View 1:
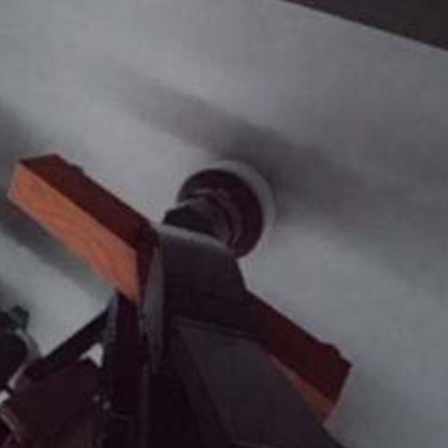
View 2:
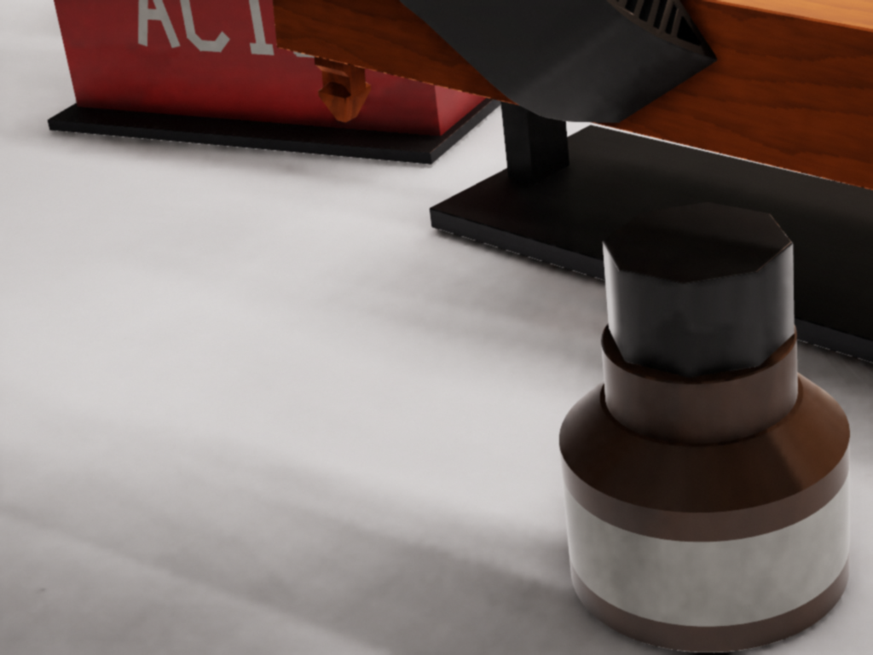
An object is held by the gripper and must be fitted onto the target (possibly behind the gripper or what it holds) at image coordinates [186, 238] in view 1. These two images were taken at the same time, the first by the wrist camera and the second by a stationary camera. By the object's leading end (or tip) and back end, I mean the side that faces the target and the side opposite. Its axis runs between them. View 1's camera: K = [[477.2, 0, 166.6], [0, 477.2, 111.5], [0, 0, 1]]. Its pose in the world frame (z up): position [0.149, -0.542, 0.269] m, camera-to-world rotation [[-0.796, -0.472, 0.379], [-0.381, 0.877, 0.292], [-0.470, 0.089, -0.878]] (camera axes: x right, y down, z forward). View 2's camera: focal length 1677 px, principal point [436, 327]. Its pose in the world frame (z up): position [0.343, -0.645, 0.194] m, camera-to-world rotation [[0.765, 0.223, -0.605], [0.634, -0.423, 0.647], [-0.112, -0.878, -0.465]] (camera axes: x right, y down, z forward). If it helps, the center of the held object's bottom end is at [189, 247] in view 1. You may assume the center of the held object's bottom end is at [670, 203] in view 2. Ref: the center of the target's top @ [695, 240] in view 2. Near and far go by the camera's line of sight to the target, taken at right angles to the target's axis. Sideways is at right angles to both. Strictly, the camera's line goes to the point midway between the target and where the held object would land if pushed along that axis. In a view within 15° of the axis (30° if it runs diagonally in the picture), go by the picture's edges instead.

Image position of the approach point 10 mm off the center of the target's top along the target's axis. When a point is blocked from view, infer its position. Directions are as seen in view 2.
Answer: [693, 186]

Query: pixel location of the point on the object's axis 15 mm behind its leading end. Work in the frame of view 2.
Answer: [672, 122]

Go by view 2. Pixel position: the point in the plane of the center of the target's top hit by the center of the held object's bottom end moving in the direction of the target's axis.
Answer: [671, 236]

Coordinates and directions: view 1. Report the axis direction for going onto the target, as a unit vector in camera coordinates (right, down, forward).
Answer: [0.47, -0.09, 0.88]

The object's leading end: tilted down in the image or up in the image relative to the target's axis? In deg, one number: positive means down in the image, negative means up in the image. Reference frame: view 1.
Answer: 4

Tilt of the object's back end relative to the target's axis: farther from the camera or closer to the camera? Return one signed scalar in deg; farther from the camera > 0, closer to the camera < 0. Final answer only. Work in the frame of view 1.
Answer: 3

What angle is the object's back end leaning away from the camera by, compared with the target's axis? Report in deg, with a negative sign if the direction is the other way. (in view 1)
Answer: 3

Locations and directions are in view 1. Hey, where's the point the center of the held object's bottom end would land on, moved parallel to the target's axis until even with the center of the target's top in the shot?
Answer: [194, 242]

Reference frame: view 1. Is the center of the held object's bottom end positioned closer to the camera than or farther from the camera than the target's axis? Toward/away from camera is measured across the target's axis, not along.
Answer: closer

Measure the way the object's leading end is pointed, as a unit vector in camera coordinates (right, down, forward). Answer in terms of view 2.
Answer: [0.04, 0.87, 0.50]

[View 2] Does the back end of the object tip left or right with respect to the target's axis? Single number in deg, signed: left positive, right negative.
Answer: -4

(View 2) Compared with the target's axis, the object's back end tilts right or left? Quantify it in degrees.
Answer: 4° right

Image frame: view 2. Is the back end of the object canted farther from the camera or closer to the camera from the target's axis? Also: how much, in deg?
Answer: 2° closer

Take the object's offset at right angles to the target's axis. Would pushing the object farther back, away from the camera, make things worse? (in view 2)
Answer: Yes

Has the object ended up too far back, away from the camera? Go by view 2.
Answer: Yes
